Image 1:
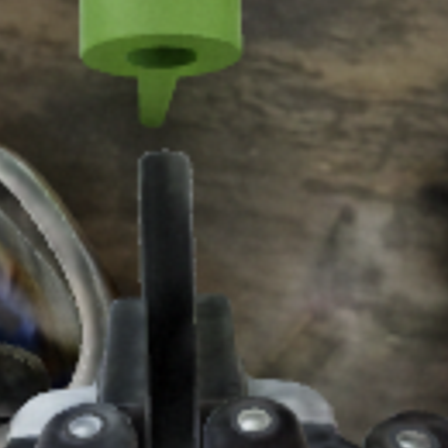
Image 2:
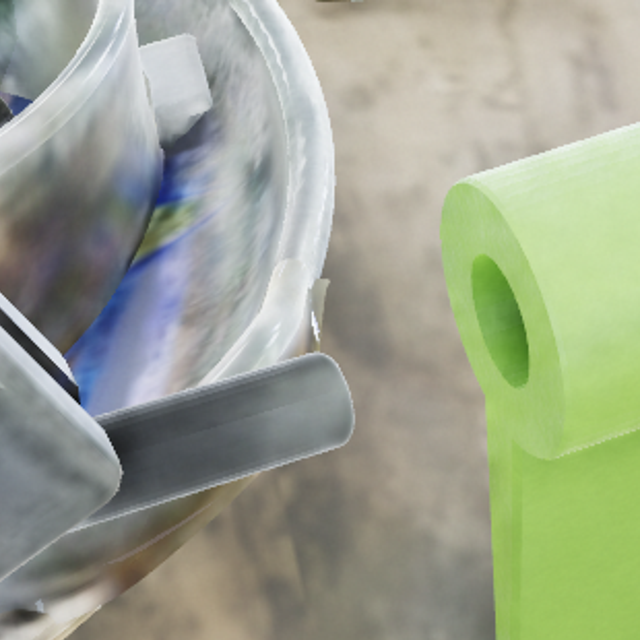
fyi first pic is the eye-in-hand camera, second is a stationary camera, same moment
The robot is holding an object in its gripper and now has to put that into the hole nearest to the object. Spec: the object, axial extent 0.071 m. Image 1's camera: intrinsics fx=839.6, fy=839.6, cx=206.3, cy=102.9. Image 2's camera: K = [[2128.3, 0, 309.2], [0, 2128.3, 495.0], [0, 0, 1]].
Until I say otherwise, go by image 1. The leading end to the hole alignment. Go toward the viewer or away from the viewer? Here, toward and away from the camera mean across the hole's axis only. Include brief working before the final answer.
Image 1: leading end at (164, 154), hole at (161, 57)
Image 2: leading end at (342, 395), hole at (500, 321)
Let g be the gap along the axis, d the offset away from image 1's camera, and s the offset to the right in image 1
s ≈ 0.0 mm
In image 1 it looks 18.6 mm out along the axis: 0.96 g + 0.28 d = 18.6
In image 2 it looks 2.0 mm across the axis (down is positive): 0.74 d + 0.68 s = 2.0
Solving: g = 18.6 mm, d = 2.7 mm
Answer: Toward
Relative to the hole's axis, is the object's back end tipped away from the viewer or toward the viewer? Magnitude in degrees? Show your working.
If it were straight, the object would be seen about 81° from end-on
It's seen about 78° from end-on
Its back end leans 81 - 78 = 3° toward the viewer, so its leading end points away from the viewer
Answer: Toward, 3°
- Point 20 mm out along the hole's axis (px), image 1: (164, 159)
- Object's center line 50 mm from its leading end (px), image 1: (172, 432)
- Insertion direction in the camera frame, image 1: [-0.04, -0.97, 0.22]
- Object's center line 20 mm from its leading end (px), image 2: (163, 449)
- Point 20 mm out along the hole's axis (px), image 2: (327, 379)
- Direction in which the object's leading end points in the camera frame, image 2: [0.93, -0.29, 0.23]
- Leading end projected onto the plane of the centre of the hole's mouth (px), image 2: (500, 341)
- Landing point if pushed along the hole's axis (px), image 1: (161, 61)
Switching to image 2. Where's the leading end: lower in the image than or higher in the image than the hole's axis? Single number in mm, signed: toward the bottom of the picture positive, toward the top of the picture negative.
2.0
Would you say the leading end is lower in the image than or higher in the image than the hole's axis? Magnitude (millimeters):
Lower, 2.0 mm
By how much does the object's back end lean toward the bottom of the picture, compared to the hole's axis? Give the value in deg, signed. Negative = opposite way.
-2
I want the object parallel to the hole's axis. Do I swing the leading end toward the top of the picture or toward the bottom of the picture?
Up
